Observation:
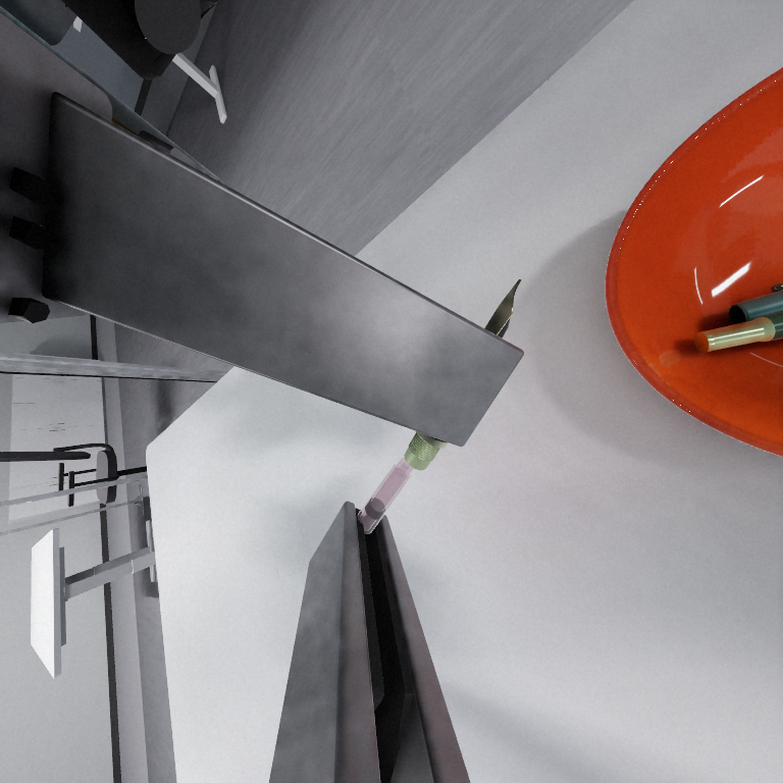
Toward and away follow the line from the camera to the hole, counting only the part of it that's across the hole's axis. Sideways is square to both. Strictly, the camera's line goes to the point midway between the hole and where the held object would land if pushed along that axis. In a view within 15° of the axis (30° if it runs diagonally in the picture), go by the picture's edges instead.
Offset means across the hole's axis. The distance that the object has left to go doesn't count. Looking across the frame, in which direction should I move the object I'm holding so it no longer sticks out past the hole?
To the right.
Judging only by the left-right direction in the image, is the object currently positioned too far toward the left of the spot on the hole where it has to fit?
Yes
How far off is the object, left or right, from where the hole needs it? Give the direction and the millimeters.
2 mm left
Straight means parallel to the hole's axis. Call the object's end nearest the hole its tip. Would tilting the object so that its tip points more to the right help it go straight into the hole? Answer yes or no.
no
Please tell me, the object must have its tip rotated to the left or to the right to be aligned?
To the left.
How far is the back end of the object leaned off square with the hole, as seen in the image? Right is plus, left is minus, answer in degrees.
-4°
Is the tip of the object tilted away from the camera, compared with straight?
Yes
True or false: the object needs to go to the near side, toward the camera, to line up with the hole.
True
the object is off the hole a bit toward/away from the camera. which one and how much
away, 2 mm
